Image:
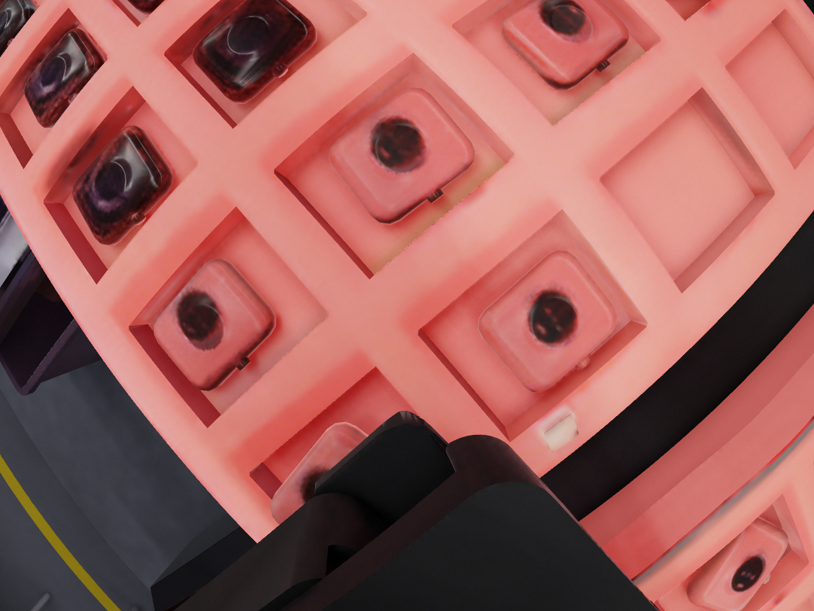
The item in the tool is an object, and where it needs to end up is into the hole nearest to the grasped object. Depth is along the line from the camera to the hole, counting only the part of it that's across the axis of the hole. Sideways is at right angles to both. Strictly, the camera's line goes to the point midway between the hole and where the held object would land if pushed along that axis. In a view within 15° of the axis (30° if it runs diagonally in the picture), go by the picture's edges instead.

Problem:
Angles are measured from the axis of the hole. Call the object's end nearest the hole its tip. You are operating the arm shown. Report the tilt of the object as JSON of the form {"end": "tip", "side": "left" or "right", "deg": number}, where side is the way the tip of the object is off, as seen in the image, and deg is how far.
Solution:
{"end": "tip", "side": "left", "deg": 3.6}

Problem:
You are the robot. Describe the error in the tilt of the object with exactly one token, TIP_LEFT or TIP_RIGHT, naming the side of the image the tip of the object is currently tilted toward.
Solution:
TIP_LEFT

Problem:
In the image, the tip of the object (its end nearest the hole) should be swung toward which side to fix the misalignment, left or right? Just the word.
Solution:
right

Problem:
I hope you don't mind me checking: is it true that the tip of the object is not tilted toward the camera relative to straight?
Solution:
Yes

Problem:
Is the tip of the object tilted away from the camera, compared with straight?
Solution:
Yes

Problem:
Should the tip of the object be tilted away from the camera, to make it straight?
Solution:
No

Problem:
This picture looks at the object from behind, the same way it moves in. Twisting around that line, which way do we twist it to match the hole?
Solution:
Clockwise.

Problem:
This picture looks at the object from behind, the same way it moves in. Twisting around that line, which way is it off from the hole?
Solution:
Counterclockwise.

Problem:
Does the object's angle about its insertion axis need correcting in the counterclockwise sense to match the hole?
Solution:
No.

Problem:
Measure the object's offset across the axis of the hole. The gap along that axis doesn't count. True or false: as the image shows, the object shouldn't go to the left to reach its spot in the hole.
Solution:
True

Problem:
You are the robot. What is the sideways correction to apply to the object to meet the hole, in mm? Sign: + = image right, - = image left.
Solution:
+1 mm

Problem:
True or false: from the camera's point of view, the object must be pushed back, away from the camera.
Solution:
False

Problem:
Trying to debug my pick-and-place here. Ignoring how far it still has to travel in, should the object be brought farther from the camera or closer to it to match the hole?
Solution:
Closer
